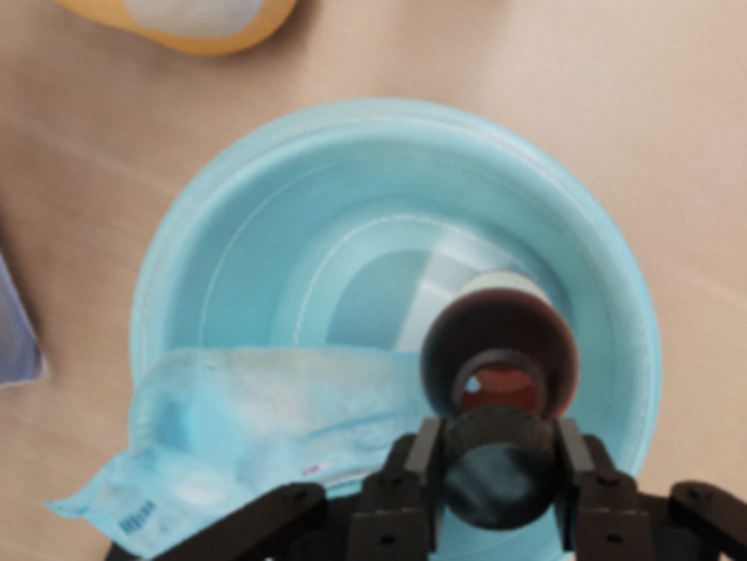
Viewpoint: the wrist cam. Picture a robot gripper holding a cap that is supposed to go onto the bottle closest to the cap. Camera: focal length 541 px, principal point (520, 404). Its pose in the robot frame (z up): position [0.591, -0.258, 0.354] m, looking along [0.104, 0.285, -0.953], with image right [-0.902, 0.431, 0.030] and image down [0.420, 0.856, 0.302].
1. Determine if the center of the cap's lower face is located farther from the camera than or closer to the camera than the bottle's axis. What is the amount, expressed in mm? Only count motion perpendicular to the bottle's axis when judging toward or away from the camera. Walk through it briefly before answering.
Leading end at (499, 450), bottle at (499, 395)
Gap along the axis ≈ 36.1 mm
Pushed straight on, it lands at (500, 410)
Its miss has a component of 14.5 px farther from the camera
Scale that way ≈ 2.77 px/mm
Offset = 14.5 / 2.77 = 5.2 mm
Answer: farther, 5.2 mm
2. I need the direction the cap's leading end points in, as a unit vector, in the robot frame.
[-0.10, -0.22, -0.97]
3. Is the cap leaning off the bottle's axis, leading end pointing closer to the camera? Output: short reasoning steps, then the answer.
If it were straight, the cap would be seen about 22° from end-on
It's seen about 36° from end-on
Its back end leans 36 - 22 = 14° farther from the camera, so its leading end points closer to the camera
Answer: yes
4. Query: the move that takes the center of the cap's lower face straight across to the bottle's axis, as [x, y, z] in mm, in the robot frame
[-2.1, -4.8, 0.0]
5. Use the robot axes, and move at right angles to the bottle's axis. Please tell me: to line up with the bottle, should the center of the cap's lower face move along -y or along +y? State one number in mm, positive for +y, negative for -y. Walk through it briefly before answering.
Move right ≈ -0.3 mm, along [-0.89, 0.46, 0.00]
Move farther from the camera ≈ -5.3 mm, along [0.46, 0.89, 0.00]
y: -0.3 × 0.46 + -5.3 × 0.89 = -4.9 mm
Answer: -4.9
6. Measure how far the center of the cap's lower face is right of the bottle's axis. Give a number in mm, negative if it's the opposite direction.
0.3
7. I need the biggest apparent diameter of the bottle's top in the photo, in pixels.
94 px
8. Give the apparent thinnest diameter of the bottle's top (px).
89 px
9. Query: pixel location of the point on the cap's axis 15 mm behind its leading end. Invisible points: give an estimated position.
(499, 484)
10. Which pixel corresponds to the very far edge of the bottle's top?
(498, 439)
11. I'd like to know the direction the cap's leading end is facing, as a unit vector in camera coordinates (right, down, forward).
[-0.03, -0.52, 0.85]
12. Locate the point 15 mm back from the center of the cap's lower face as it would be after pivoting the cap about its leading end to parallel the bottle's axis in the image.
(499, 472)
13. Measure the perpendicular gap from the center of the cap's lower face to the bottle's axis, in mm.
5.3 mm
